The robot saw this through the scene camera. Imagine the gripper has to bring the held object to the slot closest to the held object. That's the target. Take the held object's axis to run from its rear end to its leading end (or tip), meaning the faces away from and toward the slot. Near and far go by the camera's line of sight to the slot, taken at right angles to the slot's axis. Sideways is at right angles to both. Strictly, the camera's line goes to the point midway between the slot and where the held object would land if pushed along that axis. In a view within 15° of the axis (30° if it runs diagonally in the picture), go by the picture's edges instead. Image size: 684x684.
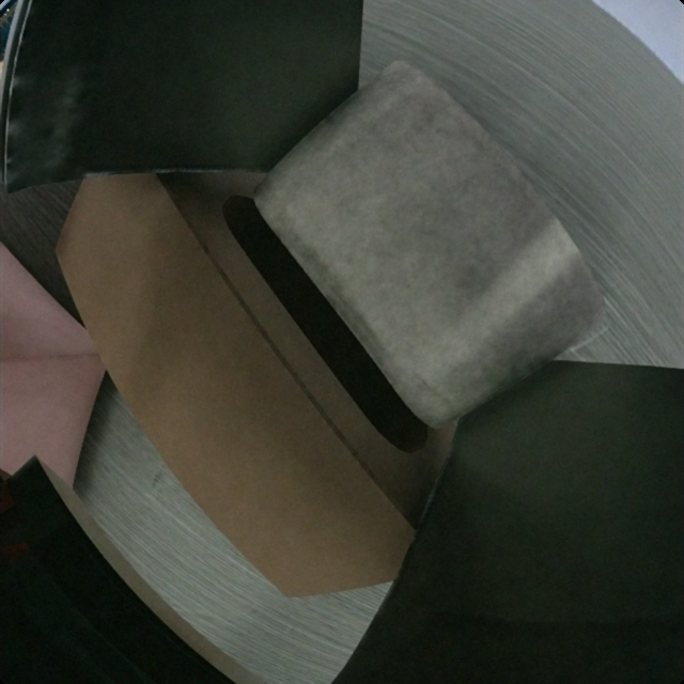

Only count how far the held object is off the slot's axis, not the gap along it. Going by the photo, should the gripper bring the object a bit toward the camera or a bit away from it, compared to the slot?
A bit toward the camera, 3 mm.
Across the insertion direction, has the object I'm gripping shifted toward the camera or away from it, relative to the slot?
It has shifted away from the camera.
